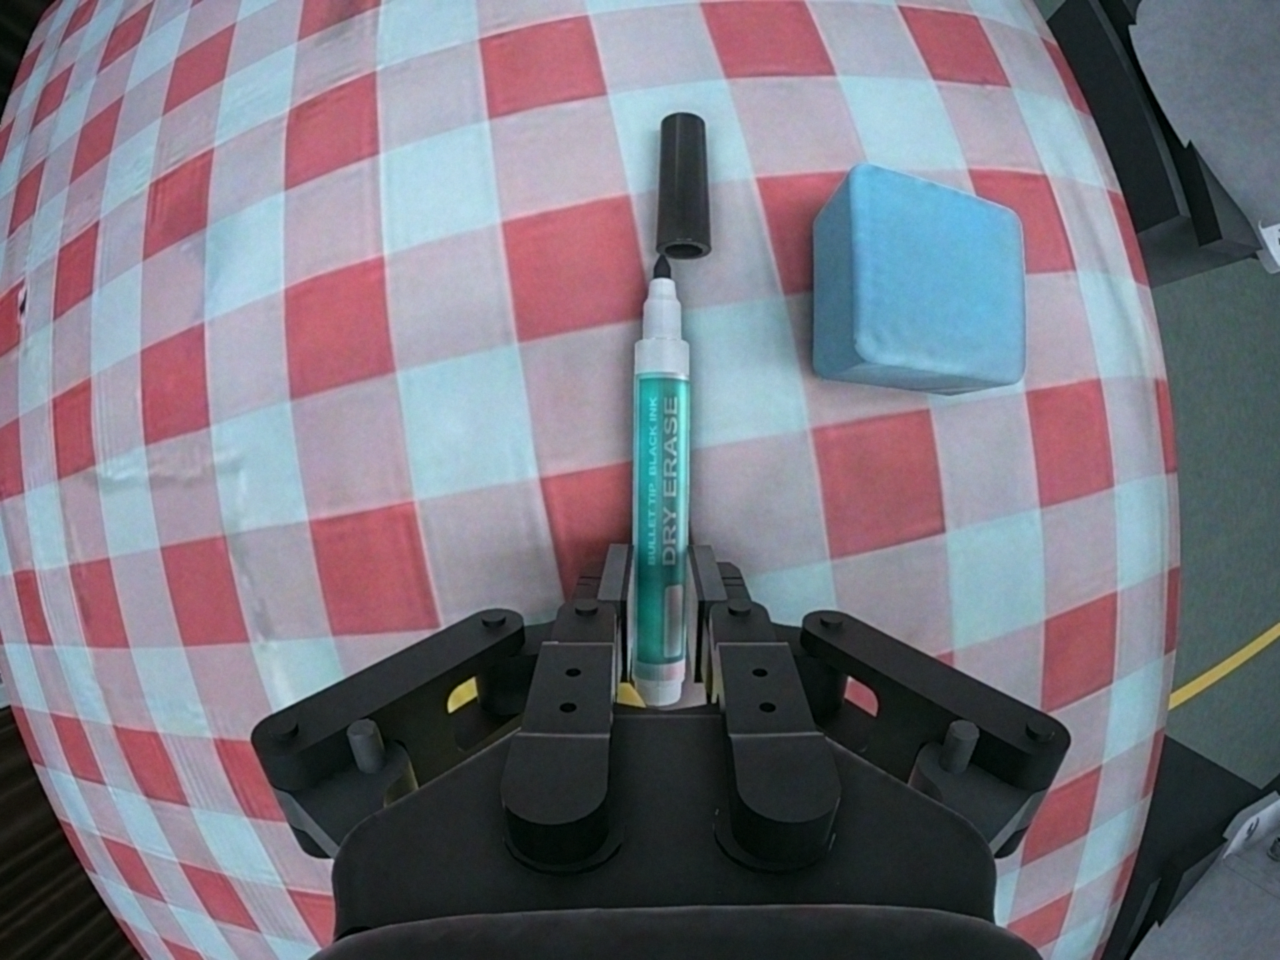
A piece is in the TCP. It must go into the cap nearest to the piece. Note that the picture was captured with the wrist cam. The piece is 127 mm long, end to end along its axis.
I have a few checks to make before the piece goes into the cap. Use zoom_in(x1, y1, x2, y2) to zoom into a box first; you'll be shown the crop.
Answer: zoom_in(600, 210, 730, 340)
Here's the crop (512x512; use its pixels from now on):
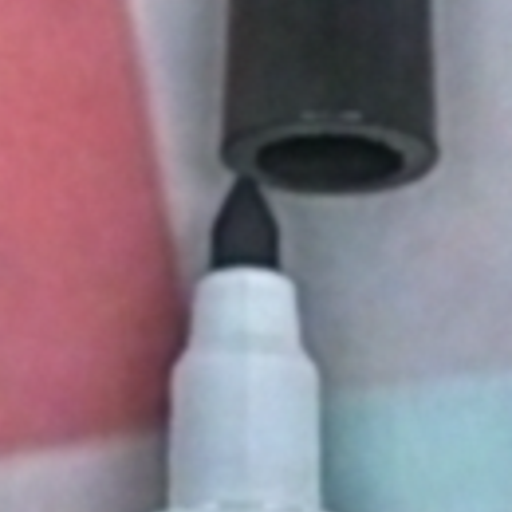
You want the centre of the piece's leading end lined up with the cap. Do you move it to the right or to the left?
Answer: Right
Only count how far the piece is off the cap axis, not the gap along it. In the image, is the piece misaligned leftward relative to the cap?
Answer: Yes
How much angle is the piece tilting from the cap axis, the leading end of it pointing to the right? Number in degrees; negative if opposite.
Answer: -1
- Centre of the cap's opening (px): [329, 160]
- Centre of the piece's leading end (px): [245, 177]
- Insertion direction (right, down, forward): [0.02, -1.00, -0.04]
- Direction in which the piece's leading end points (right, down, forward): [0.01, -1.00, -0.03]
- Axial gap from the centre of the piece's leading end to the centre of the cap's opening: 1.4 mm
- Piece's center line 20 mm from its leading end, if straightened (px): [242, 440]
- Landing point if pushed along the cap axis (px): [245, 159]
